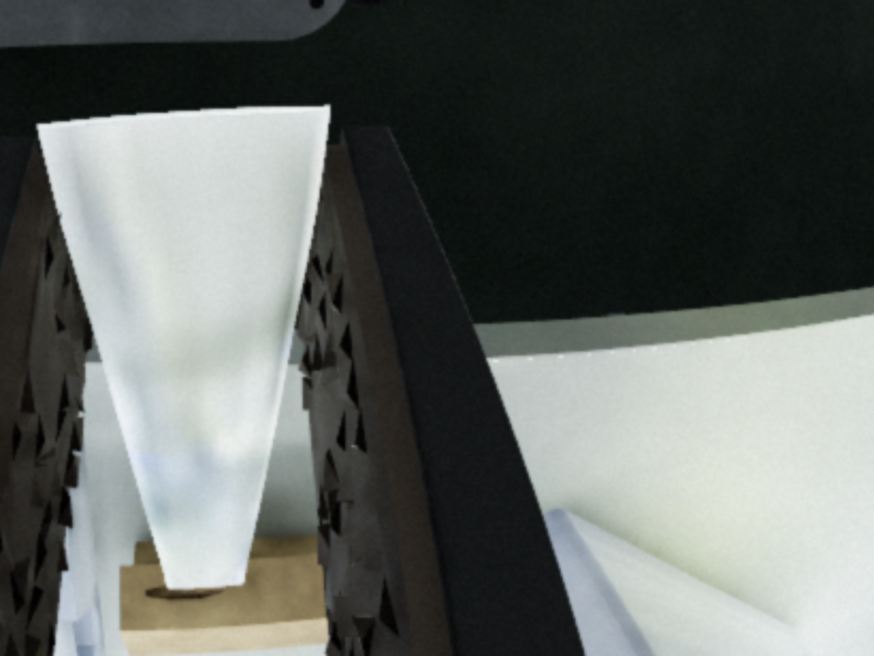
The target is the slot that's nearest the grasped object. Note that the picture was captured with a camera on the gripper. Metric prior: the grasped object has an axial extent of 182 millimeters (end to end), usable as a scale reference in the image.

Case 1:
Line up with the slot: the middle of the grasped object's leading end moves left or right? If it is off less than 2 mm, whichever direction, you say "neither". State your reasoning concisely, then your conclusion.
Leading end at (205, 585), slot at (184, 591)
Gap along the axis ≈ 6.2 mm
Pushed straight in, it lands at (205, 591)
Its miss has a component of 20.9 px right
Scale that way ≈ 3.5 px/mm
Offset = 20.9 / 3.5 = 6.0 mm
Answer: left

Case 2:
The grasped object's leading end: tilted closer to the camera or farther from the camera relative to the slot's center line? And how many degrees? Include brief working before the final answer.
Leading end at (205, 585)
50 mm back along its center line: (203, 547)
If it were straight, that would be at (205, 522)
The difference has a component of 25.0 px closer to the camera
At about 4.09 px/mm, that's 25.0 / 4.09 = 6.1 mm
Its tail end leans asin(6.1 / 50) = 7° that way, so its leading end points farther from the camera
Answer: farther, 7°

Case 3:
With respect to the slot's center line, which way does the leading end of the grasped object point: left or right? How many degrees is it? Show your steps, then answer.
Leading end at (205, 585)
50 mm back along its center line: (203, 547)
If it were straight, that would be at (205, 522)
The difference has a component of 3.2 px left
At about 4.53 px/mm, that's 3.2 / 4.53 = 0.7 mm
Its tail end leans asin(0.7 / 50) = 1° that way, so its leading end points right
Answer: right, 1°

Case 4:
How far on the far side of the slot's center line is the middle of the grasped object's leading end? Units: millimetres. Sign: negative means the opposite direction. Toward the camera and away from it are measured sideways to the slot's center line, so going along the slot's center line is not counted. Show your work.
Leading end at (205, 585), slot at (184, 591)
Gap along the axis ≈ 6.2 mm
Pushed straight in, it lands at (205, 591)
Its miss has a component of 1.2 px closer to the camera
Scale that way ≈ 3.21 px/mm
Offset = 1.2 / 3.21 = 0.4 mm
Answer: -0.4
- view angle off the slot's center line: 17°
